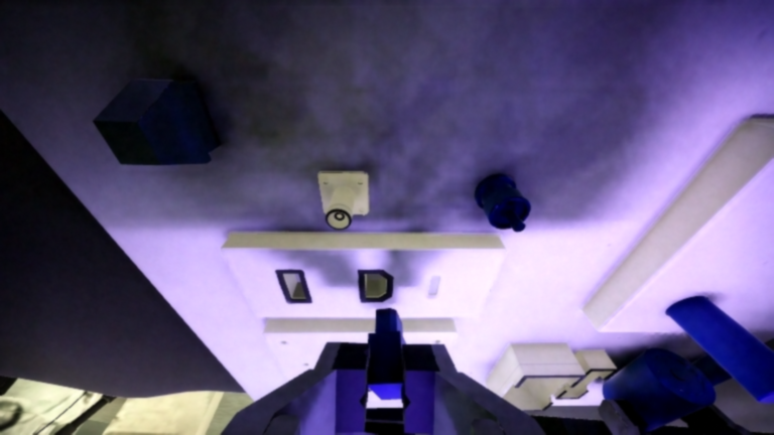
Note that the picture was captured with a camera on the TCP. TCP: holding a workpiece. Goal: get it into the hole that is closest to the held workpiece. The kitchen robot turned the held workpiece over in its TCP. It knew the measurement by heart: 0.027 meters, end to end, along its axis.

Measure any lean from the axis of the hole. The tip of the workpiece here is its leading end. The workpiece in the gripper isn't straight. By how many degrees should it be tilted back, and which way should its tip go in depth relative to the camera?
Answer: 5.6°, tip away from the camera

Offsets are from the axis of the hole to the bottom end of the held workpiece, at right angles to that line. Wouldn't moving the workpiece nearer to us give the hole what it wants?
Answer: Yes

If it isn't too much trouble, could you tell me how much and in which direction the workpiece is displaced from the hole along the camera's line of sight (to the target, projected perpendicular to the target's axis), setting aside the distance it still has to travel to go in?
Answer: 4.7 mm away from the camera

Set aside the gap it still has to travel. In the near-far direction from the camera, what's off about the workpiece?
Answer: It's too far from the camera.

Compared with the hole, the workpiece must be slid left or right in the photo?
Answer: Left
